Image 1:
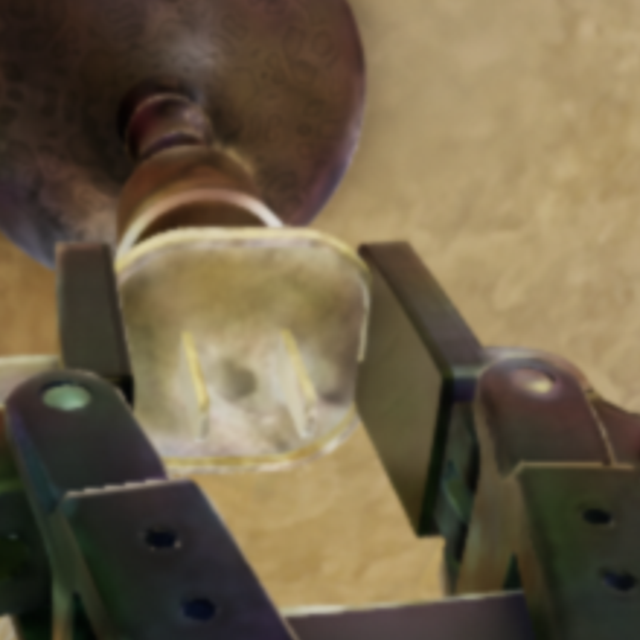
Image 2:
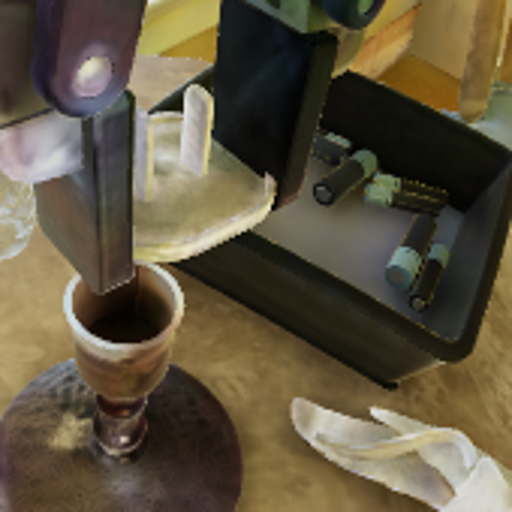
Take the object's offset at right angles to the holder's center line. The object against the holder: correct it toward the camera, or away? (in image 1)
away

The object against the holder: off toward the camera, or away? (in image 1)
toward the camera

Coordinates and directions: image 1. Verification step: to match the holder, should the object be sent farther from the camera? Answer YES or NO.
YES
